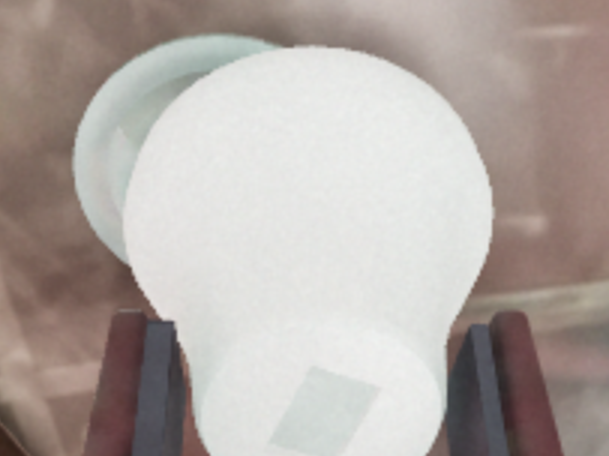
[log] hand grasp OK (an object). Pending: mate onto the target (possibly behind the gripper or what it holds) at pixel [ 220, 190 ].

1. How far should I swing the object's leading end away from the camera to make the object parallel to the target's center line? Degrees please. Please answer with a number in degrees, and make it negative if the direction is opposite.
1.4

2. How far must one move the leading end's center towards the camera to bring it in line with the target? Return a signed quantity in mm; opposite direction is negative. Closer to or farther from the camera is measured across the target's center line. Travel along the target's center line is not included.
0.6

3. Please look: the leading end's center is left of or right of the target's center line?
right

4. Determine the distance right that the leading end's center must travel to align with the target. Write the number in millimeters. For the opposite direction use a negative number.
-14.8
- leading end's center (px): (309, 205)
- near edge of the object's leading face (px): (320, 43)
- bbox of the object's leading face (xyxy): [133, 43, 479, 341]
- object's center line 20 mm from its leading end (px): (313, 278)
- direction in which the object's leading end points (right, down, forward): [-0.07, -0.42, 0.91]
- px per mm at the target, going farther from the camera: 5.2
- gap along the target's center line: 2.6 mm
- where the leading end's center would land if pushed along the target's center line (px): (308, 197)
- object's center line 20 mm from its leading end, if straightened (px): (312, 275)
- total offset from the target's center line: 14.8 mm
